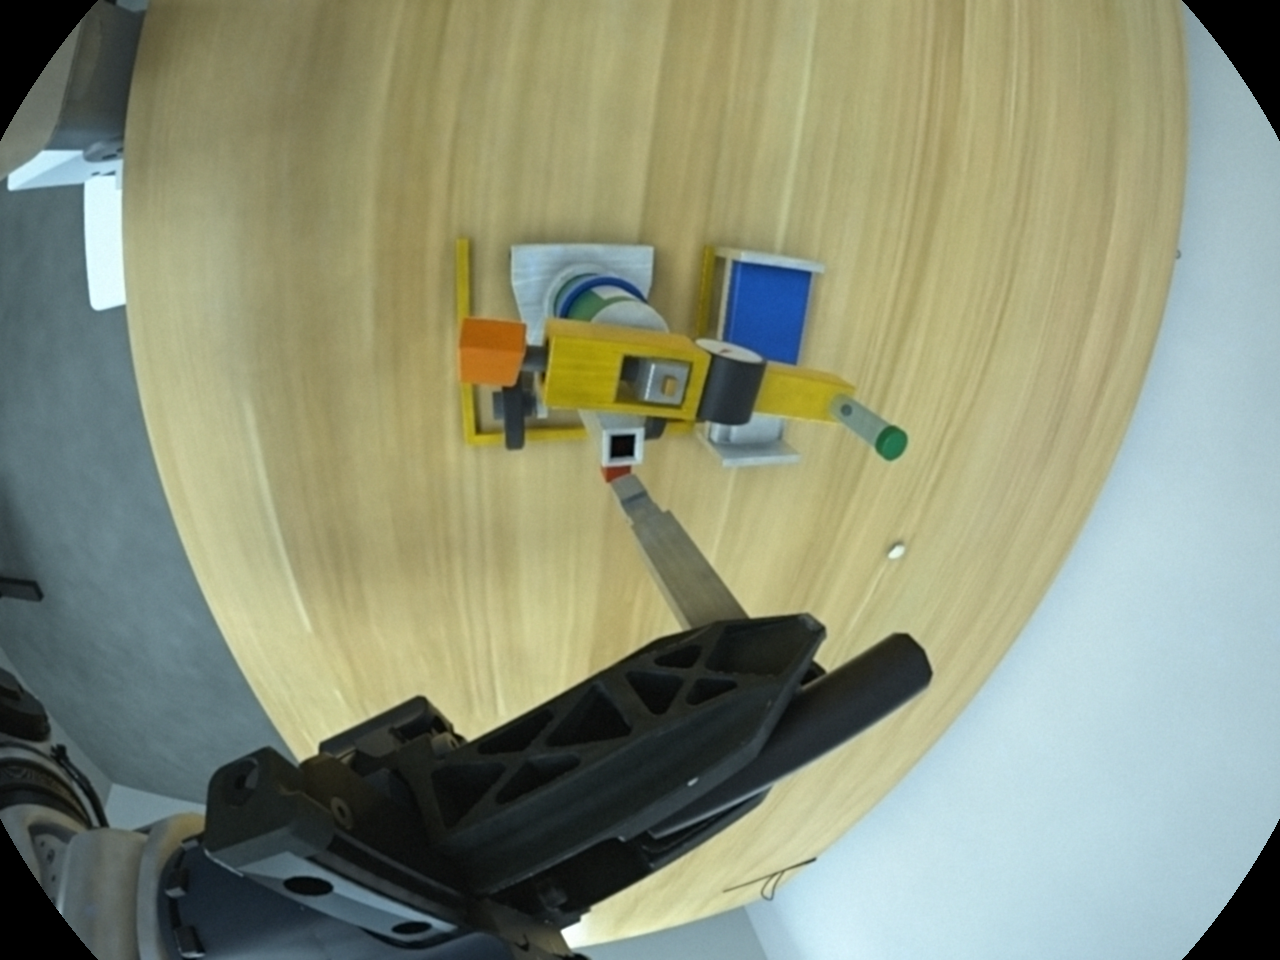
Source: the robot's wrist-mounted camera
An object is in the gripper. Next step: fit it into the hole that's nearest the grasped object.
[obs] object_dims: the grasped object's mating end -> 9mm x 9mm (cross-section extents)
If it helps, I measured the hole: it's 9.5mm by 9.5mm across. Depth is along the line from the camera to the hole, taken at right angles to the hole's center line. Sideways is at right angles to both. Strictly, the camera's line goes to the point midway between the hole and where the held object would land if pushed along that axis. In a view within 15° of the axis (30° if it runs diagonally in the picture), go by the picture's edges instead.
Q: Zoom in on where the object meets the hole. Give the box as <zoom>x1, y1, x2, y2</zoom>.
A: <zoom>560, 390, 710, 540</zoom>
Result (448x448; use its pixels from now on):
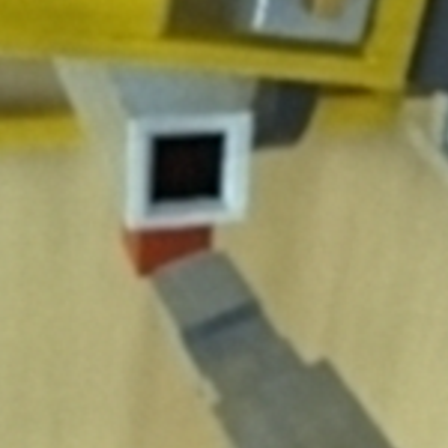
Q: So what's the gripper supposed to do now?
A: Tilt the object's tail end 4° left, pivoting on its leading end. Turn it 17° clockwise, as seen from its tail end. Move the object 0.0063 m right and 0.0021 m closer to the camera. Then guide it straight in.
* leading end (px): (186, 282)
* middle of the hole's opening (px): (190, 171)
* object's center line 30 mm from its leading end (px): (280, 426)
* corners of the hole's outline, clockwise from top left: (149, 135), (233, 130), (228, 205), (147, 212)
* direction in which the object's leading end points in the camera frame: [-0.32, -0.45, 0.83]
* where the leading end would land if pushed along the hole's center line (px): (150, 208)
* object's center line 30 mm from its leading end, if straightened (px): (263, 438)
